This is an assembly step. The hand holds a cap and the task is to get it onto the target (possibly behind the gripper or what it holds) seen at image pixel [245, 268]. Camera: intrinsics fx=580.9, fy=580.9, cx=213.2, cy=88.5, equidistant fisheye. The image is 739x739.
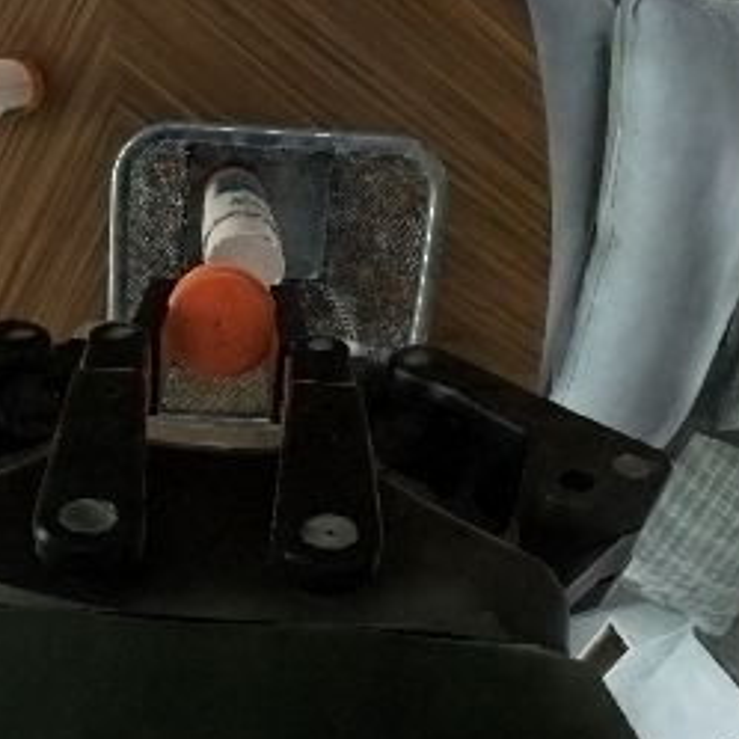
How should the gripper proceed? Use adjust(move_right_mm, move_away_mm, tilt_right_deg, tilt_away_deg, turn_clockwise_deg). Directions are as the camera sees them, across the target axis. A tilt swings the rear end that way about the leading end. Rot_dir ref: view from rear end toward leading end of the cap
adjust(8.6, -4.6, -1, 17, 0)
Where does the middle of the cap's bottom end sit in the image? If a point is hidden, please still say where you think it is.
(220, 311)
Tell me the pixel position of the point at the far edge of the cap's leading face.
(225, 359)
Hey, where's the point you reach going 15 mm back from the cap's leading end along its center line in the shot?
(220, 319)
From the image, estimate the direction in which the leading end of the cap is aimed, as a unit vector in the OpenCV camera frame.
[0.00, 0.25, 0.97]
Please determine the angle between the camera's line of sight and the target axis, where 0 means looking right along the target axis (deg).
20
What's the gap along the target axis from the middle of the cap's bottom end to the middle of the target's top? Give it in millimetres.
Unclear from this far: roughly 6 to 25 mm. A closer look would help.
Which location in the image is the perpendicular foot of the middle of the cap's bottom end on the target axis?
(249, 293)
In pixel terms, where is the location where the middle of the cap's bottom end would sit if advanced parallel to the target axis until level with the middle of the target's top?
(218, 285)
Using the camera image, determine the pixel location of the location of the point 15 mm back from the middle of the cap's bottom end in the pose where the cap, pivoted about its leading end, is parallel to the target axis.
(221, 335)
